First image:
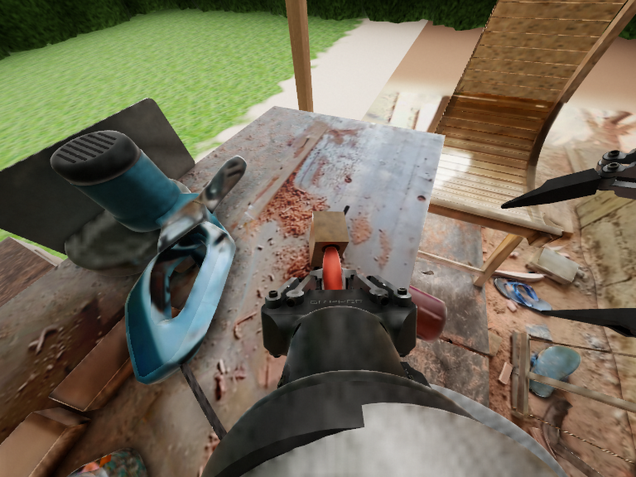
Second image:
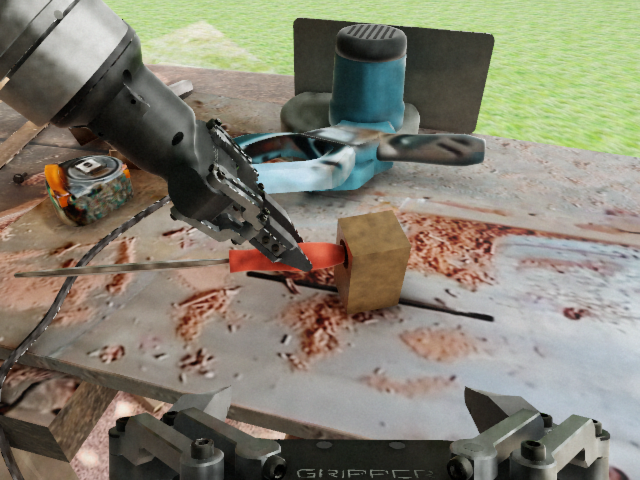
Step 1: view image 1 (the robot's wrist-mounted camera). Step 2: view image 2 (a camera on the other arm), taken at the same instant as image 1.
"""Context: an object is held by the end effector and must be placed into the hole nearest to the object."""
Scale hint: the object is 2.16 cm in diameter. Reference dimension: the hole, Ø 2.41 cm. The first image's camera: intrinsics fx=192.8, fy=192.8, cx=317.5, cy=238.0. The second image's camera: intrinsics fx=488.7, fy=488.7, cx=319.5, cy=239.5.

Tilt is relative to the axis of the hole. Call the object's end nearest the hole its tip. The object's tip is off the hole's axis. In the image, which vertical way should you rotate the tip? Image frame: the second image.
Up
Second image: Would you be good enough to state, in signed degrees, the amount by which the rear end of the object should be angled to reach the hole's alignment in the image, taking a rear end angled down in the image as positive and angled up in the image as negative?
+6.0°
